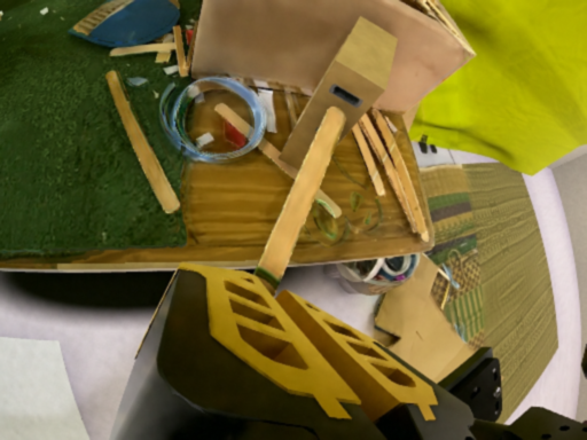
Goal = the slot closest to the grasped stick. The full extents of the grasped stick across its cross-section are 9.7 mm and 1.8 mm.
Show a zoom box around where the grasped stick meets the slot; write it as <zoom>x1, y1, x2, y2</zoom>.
<zoom>300, 50, 420, 170</zoom>
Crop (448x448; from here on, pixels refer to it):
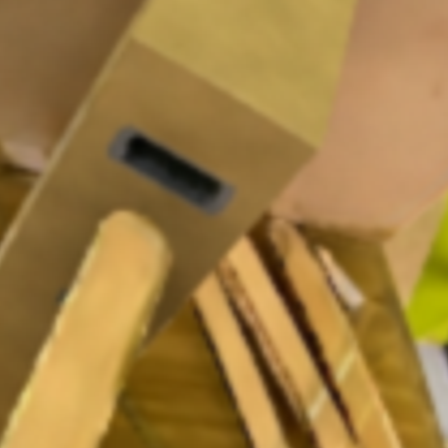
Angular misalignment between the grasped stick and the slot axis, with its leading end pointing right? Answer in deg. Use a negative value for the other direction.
1
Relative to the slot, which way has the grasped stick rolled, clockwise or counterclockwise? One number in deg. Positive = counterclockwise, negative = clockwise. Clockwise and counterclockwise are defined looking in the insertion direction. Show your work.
Across its leading end, its midline runs from x=123, y=204 to x=169, y=238
Matched to the slot, that would run from x=120, y=206 to x=172, y=235
So it's rolled about 9° clockwise
Answer: -9
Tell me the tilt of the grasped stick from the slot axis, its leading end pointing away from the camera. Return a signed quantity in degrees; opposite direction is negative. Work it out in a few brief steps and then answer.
If it were straight, the grasped stick would be seen about 42° from end-on
It's seen about 48° from end-on
Its tail end leans 48 - 42 = 6° away from the camera, so its leading end points toward the camera
Answer: -6
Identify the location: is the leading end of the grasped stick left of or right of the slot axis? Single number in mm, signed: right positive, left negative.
-0.4
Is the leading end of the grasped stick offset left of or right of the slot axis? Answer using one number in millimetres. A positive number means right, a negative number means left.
-0.4
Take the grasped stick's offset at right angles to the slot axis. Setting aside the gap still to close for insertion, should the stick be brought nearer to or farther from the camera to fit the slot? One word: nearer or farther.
nearer
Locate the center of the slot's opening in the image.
x=171, y=171
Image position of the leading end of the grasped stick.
x=146, y=221
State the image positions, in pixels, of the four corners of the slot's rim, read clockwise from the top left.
x=133, y=131, x=226, y=186, x=206, y=210, x=116, y=157
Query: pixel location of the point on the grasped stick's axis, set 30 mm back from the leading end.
x=62, y=417
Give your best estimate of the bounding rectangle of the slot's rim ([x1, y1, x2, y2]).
[116, 131, 226, 210]
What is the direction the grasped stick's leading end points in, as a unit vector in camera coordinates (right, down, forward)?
[0.37, -0.88, 0.31]
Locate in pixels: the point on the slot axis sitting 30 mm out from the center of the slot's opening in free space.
x=100, y=341
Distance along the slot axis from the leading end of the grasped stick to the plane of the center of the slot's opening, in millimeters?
5.4 mm
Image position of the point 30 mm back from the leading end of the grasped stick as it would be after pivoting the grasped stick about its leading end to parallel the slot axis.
x=71, y=402
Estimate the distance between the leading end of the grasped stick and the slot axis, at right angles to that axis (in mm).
4.4 mm
